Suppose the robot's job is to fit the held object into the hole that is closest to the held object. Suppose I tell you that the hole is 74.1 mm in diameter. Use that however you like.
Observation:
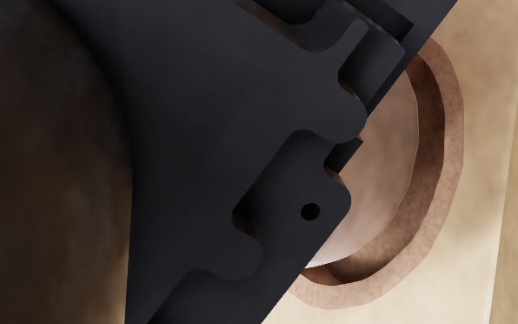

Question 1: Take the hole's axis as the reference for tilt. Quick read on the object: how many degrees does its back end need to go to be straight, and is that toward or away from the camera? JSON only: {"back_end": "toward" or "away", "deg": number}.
{"back_end": "away", "deg": 18}
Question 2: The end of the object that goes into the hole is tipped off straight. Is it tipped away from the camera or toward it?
away
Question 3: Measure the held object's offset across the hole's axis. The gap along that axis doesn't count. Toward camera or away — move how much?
3.9 mm toward the camera.
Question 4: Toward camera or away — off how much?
3.9 mm away from the camera.
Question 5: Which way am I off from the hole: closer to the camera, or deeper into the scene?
Deeper into the scene.
